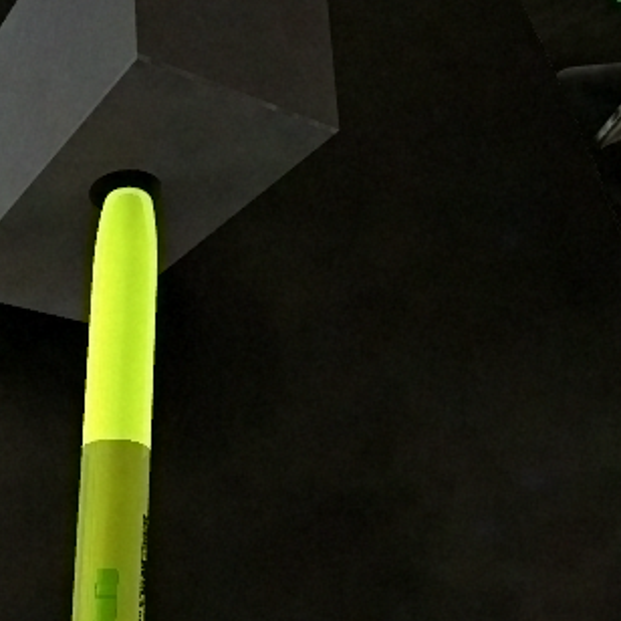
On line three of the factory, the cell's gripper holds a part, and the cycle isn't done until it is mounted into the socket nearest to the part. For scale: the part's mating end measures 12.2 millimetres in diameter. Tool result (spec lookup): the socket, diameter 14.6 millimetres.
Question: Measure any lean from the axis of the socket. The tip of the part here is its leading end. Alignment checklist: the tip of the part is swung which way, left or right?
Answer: right

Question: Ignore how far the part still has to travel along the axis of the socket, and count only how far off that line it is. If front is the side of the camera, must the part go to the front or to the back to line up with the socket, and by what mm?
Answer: To the back, 4 mm.
